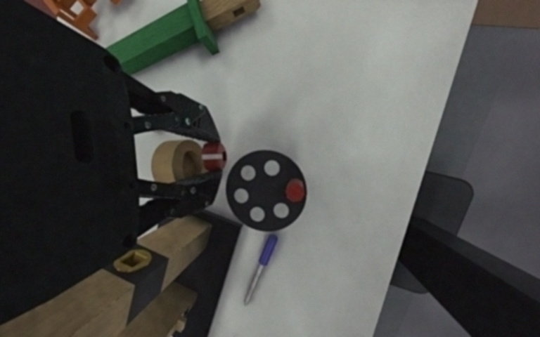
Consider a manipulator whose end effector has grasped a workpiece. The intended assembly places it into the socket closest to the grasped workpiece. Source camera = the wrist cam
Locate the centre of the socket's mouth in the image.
(192, 166)

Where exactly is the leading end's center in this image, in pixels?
(207, 156)

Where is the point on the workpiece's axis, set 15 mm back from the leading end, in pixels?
(220, 156)

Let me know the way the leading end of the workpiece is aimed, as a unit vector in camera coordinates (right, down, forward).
[-1.00, 0.03, 0.06]

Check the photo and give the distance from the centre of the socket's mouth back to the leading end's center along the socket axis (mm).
21 mm

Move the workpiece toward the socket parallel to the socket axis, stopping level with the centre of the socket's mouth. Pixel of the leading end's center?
(191, 157)

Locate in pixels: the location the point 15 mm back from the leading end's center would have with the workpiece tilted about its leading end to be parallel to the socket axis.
(219, 156)

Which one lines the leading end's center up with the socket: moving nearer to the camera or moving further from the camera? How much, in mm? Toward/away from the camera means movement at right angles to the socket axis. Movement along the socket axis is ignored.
Further, 1 mm

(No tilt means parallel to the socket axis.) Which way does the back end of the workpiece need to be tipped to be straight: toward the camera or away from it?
The back end needs to be tipped toward the camera.
